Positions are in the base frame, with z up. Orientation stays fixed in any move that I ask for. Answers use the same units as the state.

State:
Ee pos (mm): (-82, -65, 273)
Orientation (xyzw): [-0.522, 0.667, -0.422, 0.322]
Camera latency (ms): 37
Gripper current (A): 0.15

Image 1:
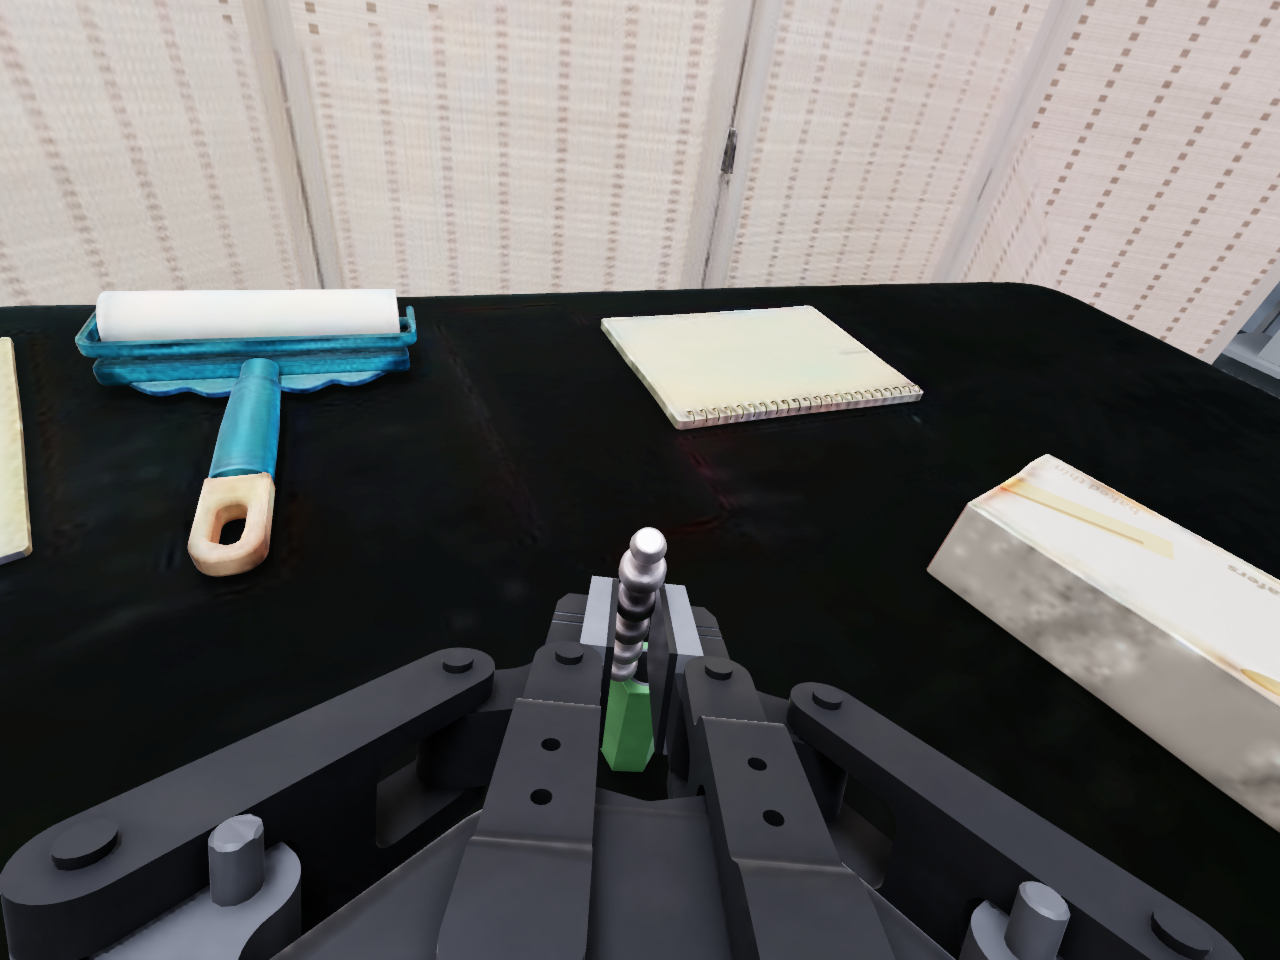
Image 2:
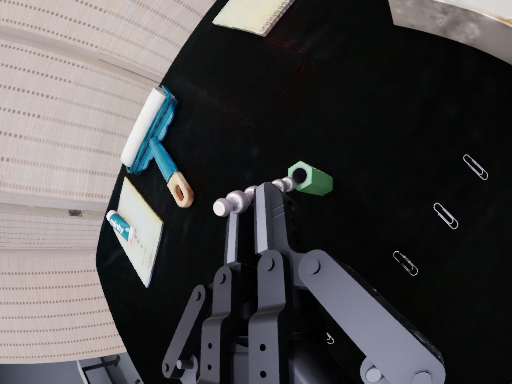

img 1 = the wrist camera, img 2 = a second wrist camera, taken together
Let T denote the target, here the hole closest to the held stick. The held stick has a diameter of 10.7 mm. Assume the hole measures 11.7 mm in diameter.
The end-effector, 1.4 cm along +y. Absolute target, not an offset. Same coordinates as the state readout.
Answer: (-82, -51, 273)
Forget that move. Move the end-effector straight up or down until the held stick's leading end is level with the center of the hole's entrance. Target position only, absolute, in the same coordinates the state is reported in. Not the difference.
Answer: (-82, -65, 270)
